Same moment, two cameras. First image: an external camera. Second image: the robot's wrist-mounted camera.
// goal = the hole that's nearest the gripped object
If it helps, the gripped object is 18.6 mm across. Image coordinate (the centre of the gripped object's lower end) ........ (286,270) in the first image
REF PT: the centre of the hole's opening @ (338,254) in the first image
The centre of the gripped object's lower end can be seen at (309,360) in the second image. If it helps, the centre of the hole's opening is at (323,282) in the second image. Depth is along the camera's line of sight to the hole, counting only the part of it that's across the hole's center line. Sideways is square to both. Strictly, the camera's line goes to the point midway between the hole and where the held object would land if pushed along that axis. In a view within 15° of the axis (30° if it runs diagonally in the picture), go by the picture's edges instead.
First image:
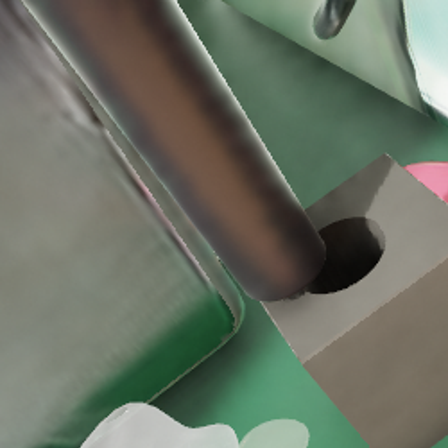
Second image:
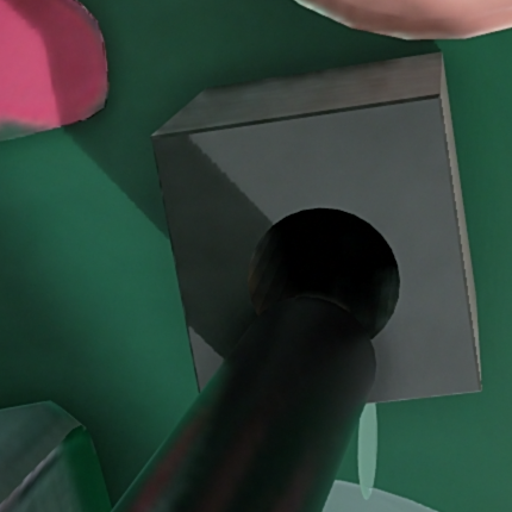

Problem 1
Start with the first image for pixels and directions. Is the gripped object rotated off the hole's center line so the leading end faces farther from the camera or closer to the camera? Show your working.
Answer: Leading end at (286,270)
50 mm back along its center line: (127,37)
If it were straight, that would be at (124,48)
The difference has a component of 9.4 px farther from the camera
At about 2.3 px/mm, that's 9.4 / 2.3 = 4.1 mm
Its rear end leans asin(4.1 / 50) = 5° that way, so its leading end points closer to the camera
Answer: Closer
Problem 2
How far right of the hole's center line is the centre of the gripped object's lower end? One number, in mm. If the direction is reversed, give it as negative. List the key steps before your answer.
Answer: Leading end at (286,270), hole at (338,254)
Gap along the axis ≈ 1.7 mm
Pushed straight in, it lands at (290,275)
Its miss has a component of 51.6 px left
Scale that way ≈ 4.95 px/mm
Offset = 51.6 / 4.95 = 10.4 mm
Answer: -10.4
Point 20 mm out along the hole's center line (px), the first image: (290,179)
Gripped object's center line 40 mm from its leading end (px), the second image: (243,476)
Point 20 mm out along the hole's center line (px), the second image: (309,328)
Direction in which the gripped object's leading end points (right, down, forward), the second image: [0.21, -0.22, 0.95]
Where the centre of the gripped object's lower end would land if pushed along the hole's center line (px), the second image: (310,356)
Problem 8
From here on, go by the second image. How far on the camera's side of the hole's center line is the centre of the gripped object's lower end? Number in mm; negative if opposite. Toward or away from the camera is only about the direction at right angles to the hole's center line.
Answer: -10.7
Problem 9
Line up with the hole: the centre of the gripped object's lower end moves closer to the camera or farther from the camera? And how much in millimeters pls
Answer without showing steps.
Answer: Closer, 10.7 mm
